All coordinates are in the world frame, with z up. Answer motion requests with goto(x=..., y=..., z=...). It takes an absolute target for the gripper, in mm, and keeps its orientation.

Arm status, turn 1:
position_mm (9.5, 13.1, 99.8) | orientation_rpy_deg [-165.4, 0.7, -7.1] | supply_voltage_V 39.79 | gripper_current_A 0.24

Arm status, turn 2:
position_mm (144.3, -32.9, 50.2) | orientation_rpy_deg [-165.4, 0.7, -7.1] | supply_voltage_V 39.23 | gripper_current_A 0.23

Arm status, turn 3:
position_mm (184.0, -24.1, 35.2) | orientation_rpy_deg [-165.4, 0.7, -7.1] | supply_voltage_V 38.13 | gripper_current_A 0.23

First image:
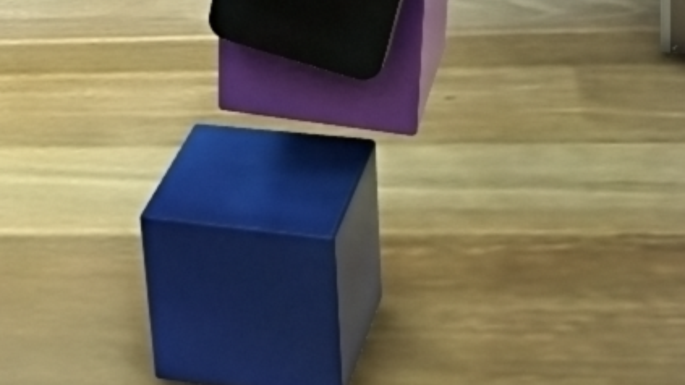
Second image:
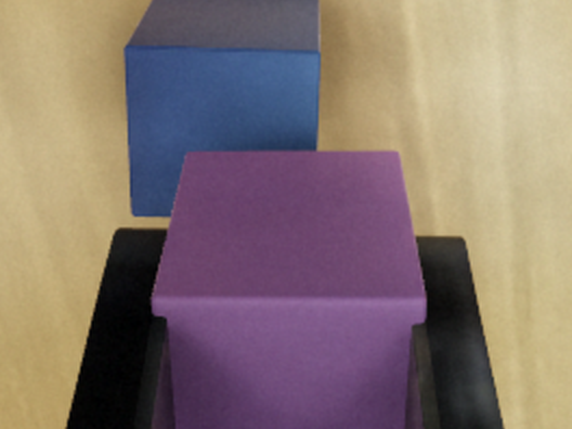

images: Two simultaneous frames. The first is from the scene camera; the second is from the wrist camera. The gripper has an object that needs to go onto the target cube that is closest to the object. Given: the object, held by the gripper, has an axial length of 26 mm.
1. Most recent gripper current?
0.23 A
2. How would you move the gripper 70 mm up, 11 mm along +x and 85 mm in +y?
goto(x=195.0, y=60.9, z=105.2)
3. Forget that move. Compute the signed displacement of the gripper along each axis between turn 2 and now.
(39.7, 8.8, -15.0)
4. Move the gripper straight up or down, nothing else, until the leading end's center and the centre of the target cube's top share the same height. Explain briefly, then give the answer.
Now at (184.0, -24.1, 35.2)
Move by (0.0, 0.0, -9.9)
x: 184.0 + 0.0 = 184.0
y: -24.1 + 0.0 = -24.1
z: 35.2 - 9.9 = 25.3
=> goto(x=184.0, y=-24.1, z=25.3)
